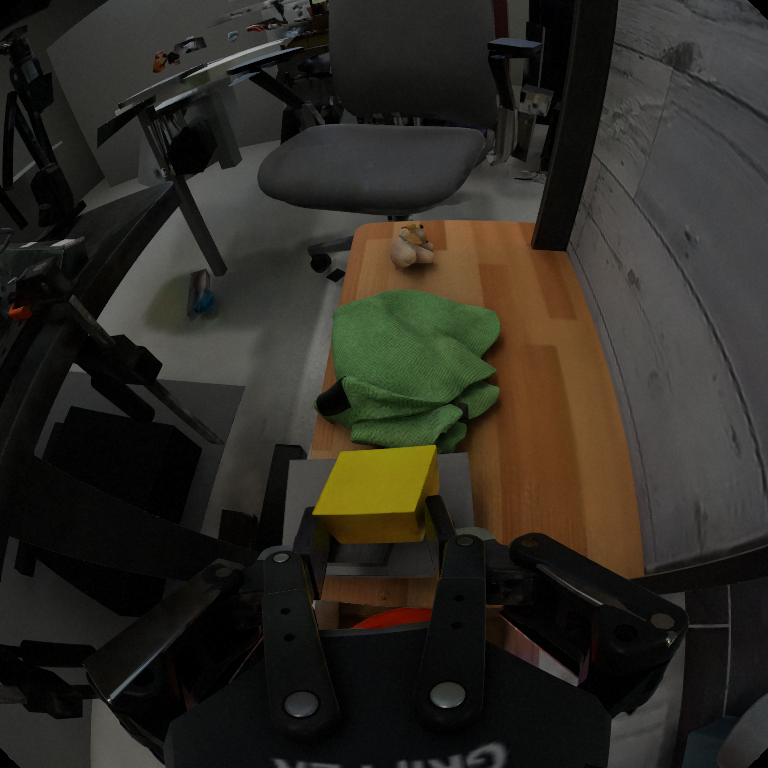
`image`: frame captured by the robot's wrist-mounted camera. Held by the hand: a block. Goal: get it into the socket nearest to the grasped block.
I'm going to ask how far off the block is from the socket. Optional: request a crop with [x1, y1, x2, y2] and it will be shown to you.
[240, 380, 520, 660]
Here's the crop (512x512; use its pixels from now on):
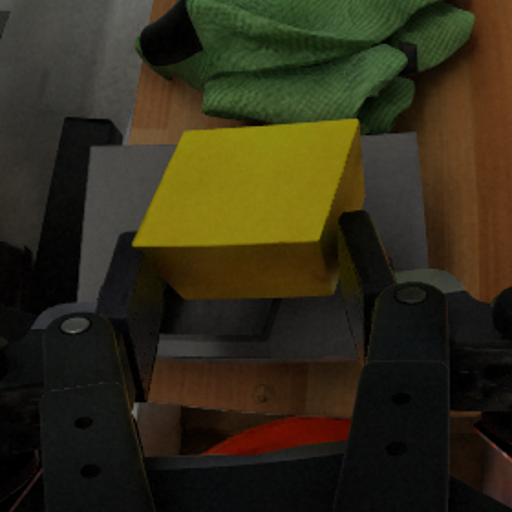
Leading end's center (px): (275, 248)
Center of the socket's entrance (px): (208, 286)
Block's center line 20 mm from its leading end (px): (262, 220)
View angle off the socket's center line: 14°
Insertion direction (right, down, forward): [0.11, 0.53, 0.84]
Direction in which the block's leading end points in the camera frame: [0.17, 0.63, 0.75]

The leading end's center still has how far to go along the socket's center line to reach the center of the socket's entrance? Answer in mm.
Can't tell exactly when looking along the axis: about 12 to 32 mm. A look from the side would help.
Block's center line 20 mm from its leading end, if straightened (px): (266, 231)
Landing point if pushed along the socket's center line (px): (282, 262)

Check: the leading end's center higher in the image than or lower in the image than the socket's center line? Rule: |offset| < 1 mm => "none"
Higher

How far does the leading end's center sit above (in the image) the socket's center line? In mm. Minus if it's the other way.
7

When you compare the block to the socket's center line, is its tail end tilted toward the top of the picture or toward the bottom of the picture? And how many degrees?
Up, 8°

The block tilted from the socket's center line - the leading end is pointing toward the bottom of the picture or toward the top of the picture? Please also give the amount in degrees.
Down, 8°

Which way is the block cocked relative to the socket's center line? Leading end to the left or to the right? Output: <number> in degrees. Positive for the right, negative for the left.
3

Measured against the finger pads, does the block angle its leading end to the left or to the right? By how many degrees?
Right, 7°
